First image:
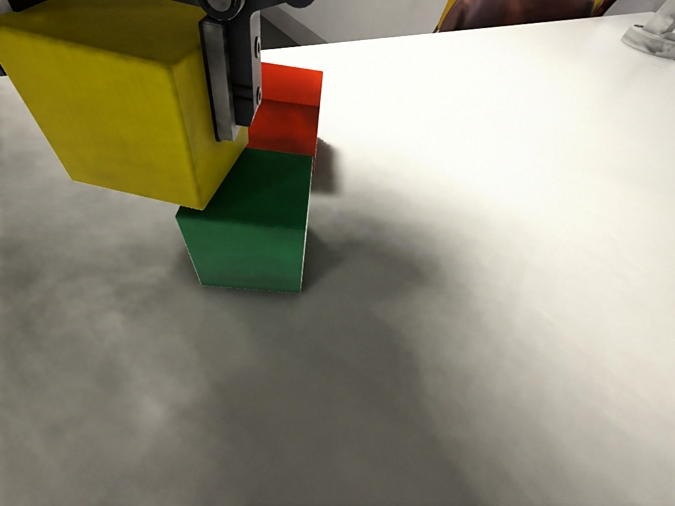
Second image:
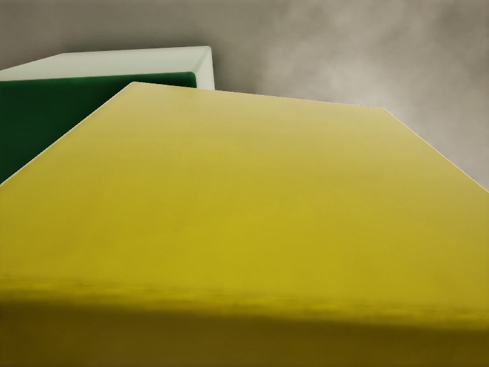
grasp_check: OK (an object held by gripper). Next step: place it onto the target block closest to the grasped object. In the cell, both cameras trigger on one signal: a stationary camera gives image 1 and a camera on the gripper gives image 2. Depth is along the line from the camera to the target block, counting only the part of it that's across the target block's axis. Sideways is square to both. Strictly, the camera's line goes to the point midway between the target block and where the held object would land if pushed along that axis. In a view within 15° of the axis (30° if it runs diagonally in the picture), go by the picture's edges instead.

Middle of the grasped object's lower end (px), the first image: (171, 159)
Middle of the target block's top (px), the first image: (252, 181)
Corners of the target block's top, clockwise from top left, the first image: (208, 141), (313, 154), (306, 230), (173, 216)
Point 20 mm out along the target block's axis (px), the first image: (248, 140)
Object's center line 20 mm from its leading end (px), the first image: (157, 113)
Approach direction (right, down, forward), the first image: [-0.14, 0.61, 0.78]
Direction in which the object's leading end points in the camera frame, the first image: [-0.16, 0.63, 0.76]
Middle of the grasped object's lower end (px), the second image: (246, 201)
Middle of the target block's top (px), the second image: (101, 187)
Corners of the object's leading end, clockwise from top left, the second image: (130, 79), (386, 107), (327, 285), (143, 271)
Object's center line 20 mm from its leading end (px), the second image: (248, 263)
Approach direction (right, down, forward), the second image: [-0.02, -0.48, 0.88]
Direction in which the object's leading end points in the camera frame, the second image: [0.00, -0.50, 0.87]
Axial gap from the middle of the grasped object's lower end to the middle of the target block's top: 3.8 mm
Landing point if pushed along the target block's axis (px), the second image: (246, 193)
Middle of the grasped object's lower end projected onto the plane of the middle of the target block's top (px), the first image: (173, 167)
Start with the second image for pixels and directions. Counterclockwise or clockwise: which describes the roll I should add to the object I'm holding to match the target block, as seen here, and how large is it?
Counterclockwise, 9°.
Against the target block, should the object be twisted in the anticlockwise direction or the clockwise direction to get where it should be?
anticlockwise
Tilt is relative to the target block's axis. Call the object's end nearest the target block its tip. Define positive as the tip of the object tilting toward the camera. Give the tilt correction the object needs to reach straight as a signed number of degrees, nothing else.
-2
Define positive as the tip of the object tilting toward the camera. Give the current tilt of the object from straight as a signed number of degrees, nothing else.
2
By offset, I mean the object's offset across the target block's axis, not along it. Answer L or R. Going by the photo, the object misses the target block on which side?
R
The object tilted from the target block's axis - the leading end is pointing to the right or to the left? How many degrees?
1° right
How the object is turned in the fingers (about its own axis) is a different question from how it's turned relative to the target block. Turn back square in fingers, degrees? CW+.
-8°
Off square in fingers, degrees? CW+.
+8°
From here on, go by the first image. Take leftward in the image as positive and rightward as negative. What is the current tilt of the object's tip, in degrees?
2°
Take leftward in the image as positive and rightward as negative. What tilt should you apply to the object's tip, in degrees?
-2°
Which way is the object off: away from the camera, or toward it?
away
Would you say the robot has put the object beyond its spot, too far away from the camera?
Yes
